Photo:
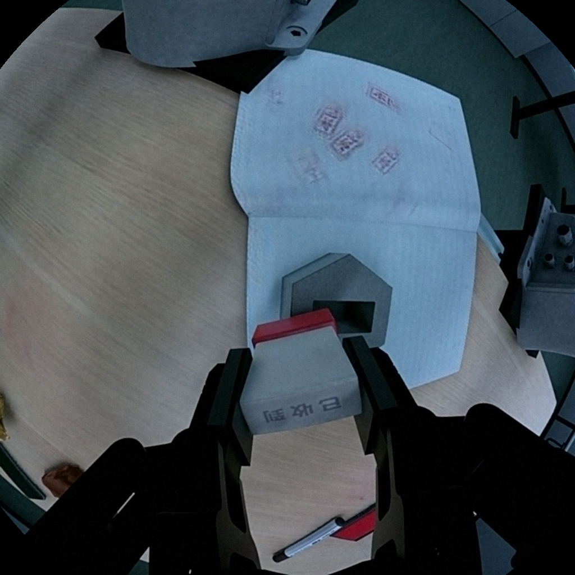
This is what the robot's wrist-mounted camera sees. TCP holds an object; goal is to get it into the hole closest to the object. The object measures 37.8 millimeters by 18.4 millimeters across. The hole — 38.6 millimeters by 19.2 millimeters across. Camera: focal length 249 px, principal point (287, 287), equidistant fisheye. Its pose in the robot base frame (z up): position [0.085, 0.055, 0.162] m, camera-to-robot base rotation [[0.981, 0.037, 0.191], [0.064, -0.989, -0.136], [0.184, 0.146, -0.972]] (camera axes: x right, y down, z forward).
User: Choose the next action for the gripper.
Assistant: Tilt the object's rear end 11° to the right, pivoting on its leading end. Twist it 18° clockwise, as seen from its rear end. Move the object 29.0 mm to the right and 5.1 mm toward the top of the picture. Then guide it straight in.
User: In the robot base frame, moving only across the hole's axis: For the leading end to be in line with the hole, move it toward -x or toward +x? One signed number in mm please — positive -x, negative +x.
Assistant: -28.6
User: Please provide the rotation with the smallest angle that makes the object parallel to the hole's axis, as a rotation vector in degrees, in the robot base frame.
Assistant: [-2, 11, 0]
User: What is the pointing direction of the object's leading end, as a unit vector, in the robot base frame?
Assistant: [0.19, 0.03, -0.98]
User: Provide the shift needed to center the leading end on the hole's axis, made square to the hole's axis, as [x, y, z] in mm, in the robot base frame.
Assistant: [28.6, 6.9, 0.0]
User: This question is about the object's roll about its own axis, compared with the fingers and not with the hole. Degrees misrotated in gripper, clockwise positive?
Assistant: -8°
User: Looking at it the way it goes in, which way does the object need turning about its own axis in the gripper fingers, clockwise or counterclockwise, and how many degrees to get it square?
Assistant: 8° clockwise
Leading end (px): (296, 332)
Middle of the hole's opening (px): (344, 317)
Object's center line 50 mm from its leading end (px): (299, 383)
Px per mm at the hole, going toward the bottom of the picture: 1.7
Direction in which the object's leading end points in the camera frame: [0.01, -0.17, 0.99]
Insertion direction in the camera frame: [-0.18, -0.15, 0.97]
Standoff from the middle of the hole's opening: 5.1 mm
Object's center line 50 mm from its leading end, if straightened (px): (328, 379)
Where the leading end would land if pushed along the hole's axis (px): (294, 329)
